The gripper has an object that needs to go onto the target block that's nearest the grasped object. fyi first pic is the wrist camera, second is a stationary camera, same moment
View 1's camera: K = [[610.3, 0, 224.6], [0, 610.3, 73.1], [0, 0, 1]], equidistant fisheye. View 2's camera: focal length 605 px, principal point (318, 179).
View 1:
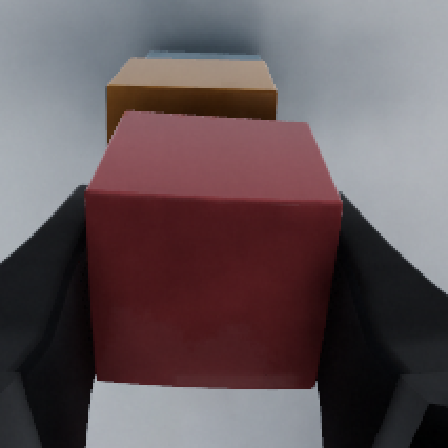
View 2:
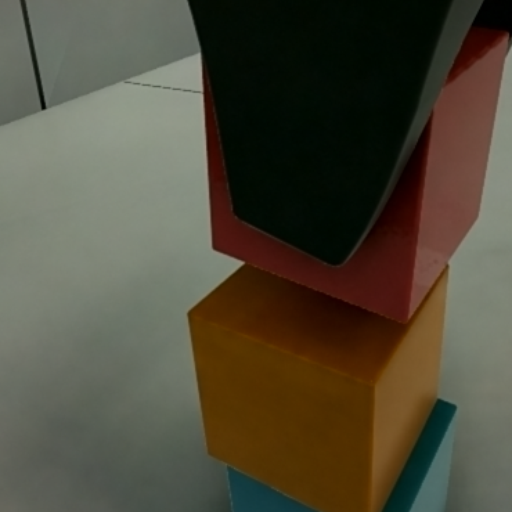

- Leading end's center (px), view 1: (212, 200)
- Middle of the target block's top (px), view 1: (189, 169)
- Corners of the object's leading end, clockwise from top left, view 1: (123, 110), (309, 118), (292, 277), (125, 270)
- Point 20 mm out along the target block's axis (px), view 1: (185, 202)
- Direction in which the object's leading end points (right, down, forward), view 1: [-0.01, -0.24, 0.97]
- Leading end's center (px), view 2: (352, 234)
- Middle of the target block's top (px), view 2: (325, 285)
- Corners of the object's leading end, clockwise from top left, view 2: (210, 251), (316, 172), (479, 219), (406, 327)
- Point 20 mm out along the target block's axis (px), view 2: (323, 199)
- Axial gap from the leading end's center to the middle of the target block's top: 10.1 mm
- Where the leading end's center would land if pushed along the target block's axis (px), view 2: (352, 275)
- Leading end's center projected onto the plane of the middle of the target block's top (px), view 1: (213, 183)

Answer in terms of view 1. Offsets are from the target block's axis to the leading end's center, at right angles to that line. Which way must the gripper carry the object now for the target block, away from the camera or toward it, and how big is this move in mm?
Toward the camera, 3.1 mm.

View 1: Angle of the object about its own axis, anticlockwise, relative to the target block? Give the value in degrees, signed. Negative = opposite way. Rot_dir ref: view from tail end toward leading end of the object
-1

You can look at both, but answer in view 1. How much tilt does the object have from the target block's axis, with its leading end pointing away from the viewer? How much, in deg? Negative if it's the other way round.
-3

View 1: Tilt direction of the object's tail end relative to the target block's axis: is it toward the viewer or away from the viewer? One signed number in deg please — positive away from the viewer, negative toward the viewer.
3
